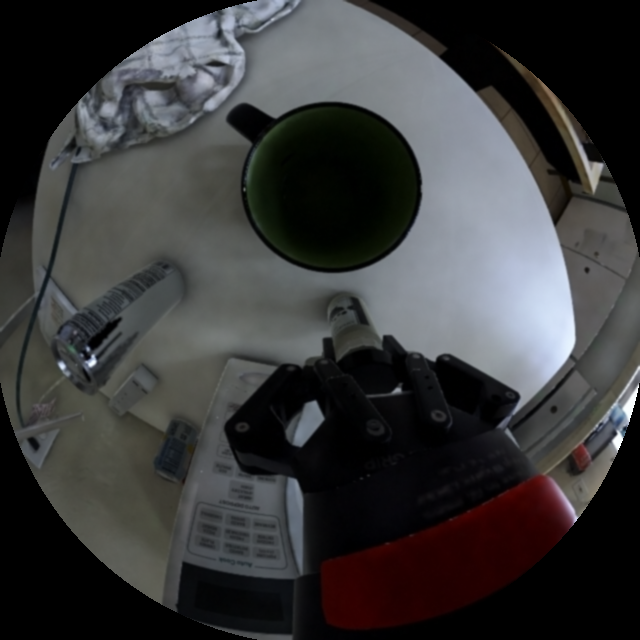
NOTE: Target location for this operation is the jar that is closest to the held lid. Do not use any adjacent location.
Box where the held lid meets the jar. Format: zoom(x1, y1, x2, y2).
zoom(290, 290, 420, 420)
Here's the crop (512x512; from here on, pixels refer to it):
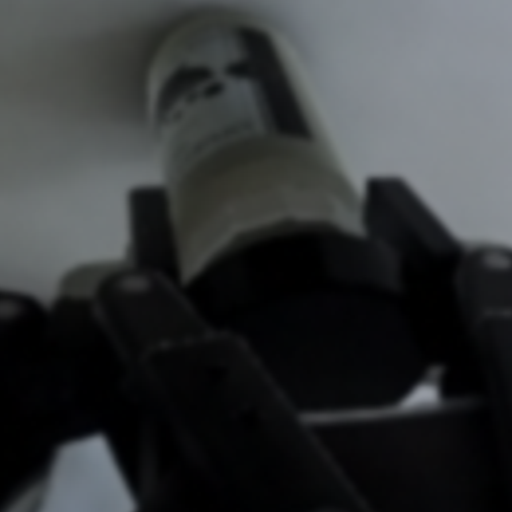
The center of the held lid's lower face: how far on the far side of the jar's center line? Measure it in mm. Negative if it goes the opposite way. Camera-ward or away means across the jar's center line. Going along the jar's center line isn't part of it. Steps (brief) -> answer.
Leading end at (293, 322), jar at (283, 290)
Gap along the axis ≈ 20.6 mm
Pushed straight on, it lands at (272, 247)
Its miss has a component of 43.9 px to the near side
Scale that way ≈ 3.85 px/mm
Offset = 43.9 / 3.85 = 11.4 mm
Answer: -11.4
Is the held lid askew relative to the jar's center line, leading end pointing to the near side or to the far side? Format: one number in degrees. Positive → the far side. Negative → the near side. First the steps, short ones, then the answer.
Leading end at (293, 322)
10 mm back along its center line: (303, 369)
If it were straight, that would be at (304, 364)
The difference has a component of 4.6 px to the far side
At about 4.02 px/mm, that's 4.6 / 4.02 = 1.1 mm
Its tail end leans asin(1.1 / 10) = 6° that way, so its leading end points to the near side
Answer: -6
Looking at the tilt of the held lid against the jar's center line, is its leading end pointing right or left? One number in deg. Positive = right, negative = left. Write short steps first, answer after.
Leading end at (293, 322)
10 mm back along its center line: (303, 369)
If it were straight, that would be at (304, 364)
The difference has a component of 2.6 px left
At about 6.15 px/mm, that's 2.6 / 6.15 = 0.4 mm
Its tail end leans asin(0.4 / 10) = 2° that way, so its leading end points right
Answer: 2
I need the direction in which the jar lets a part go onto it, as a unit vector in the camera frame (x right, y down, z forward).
[-0.04, -0.51, 0.86]
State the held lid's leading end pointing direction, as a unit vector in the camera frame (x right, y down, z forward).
[-0.03, -0.61, 0.79]
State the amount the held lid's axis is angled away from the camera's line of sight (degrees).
52
